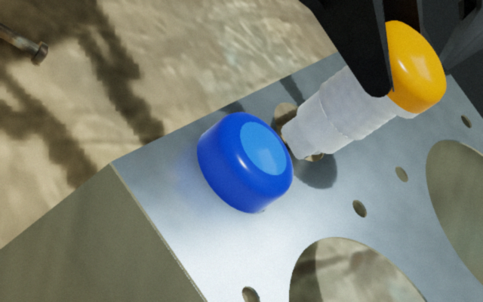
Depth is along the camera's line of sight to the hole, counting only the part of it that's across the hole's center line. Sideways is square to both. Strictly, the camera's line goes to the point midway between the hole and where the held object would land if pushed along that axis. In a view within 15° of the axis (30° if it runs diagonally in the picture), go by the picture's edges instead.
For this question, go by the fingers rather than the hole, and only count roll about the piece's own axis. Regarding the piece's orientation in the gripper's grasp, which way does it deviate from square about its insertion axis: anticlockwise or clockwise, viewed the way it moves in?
Clockwise
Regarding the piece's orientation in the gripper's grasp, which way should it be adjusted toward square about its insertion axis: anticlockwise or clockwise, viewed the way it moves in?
Anticlockwise
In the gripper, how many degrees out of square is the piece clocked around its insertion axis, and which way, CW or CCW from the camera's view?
12° CW
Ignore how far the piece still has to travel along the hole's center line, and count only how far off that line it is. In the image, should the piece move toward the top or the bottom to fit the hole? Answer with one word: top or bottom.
top
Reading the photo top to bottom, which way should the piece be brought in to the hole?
Toward the top
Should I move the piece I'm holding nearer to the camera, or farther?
I should move it farther.
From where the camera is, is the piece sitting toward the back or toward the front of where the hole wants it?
front
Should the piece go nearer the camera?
No
